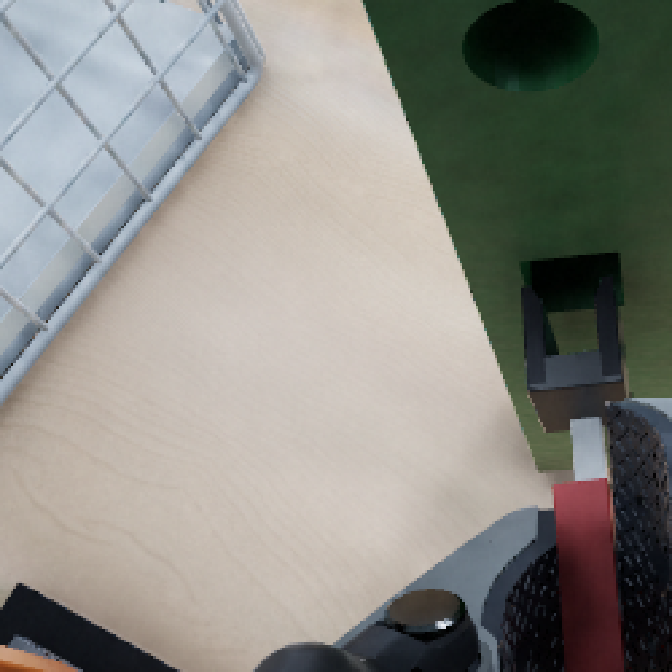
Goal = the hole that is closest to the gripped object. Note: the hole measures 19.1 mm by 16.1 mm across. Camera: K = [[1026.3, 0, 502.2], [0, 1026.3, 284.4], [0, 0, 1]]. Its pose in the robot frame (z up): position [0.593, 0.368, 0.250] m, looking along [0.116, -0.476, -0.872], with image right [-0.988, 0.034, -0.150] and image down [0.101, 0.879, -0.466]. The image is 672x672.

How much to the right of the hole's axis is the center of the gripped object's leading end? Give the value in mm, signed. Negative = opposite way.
0
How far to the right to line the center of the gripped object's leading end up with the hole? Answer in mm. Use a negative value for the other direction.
0
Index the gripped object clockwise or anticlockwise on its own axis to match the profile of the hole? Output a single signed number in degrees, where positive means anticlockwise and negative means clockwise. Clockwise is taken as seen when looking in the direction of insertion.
-3
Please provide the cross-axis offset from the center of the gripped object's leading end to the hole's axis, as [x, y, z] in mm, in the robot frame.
[-0.5, 0.0, 3.5]
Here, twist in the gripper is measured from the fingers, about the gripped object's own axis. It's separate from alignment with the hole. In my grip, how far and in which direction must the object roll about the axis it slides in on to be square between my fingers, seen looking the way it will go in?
5° clockwise
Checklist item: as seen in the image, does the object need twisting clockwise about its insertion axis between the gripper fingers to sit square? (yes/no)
Yes
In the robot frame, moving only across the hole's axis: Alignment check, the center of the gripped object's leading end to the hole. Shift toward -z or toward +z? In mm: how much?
4 mm +z
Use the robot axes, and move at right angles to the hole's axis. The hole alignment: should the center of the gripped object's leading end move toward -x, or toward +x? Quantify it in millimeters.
1 mm -x
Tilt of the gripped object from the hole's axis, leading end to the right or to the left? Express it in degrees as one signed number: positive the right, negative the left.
0
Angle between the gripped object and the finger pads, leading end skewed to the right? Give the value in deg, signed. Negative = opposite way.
-1
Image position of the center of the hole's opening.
[573, 284]
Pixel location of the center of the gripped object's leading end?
[573, 305]
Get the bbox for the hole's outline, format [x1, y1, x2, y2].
[518, 251, 624, 314]
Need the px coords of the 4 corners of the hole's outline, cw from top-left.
[518, 261], [619, 251], [624, 305], [533, 314]
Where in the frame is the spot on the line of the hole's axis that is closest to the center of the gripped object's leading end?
[574, 295]
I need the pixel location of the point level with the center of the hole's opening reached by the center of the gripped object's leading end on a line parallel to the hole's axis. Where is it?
[572, 294]
